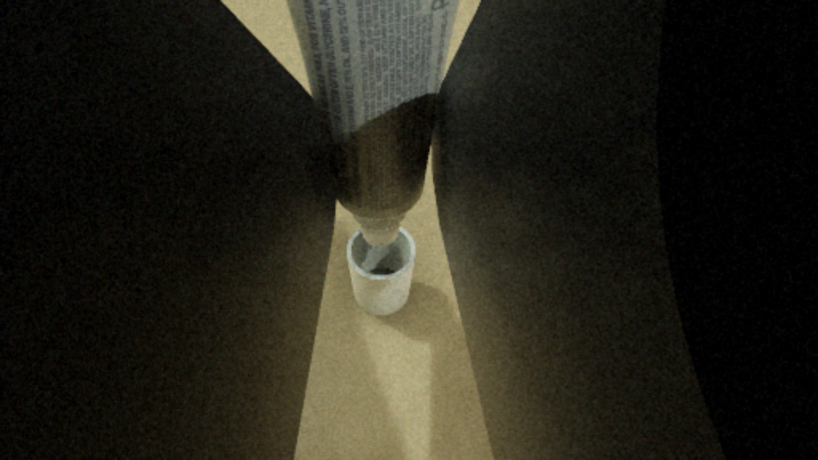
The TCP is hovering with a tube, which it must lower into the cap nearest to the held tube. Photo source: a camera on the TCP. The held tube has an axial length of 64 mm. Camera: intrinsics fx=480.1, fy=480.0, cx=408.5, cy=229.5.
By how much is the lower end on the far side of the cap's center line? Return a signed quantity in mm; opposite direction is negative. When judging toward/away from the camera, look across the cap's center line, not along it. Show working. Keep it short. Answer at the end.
Lower end at [380, 233], cap at [381, 249]
Gap along the axis ≈ 8.5 mm
Pushed straight in, it lands at [380, 256]
Its miss has a component of 7.1 px nearer to the camera
Scale that way ≈ 3.9 px/mm
Offset = 7.1 / 3.9 = 1.8 mm
Final answer: -1.8
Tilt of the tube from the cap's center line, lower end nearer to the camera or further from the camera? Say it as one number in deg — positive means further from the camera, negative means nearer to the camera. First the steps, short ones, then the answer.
If it were straight, the tube would be seen about 35° from end-on
It's seen about 34° from end-on
Its top leans 35 - 34 = 1° nearer to the camera, so its lower end points further from the camera
Final answer: +1
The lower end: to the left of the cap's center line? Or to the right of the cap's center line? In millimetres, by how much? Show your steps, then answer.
Lower end at [380, 233], cap at [381, 249]
Gap along the axis ≈ 8.5 mm
Pushed straight in, it lands at [380, 256]
Its miss has a component of 1.3 px to the left
Scale that way ≈ 4.64 px/mm
Offset = 1.3 / 4.64 = 0.3 mm
Final answer: left, 0.3 mm
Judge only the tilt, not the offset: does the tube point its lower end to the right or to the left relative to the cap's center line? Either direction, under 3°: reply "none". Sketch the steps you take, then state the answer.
Lower end at [380, 233]
30 mm back along its center line: [378, 122]
If it were straight, that would be at [381, 118]
The difference has a component of 2.7 px to the left
At about 6.72 px/mm, that's 2.7 / 6.72 = 0.4 mm
Its top leans asin(0.4 / 30) = 1° that way, so its lower end points to the right
Final answer: none
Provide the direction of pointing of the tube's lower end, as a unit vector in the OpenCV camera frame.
[-0.04, 0.56, 0.83]
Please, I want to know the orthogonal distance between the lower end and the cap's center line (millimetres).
1.9 mm
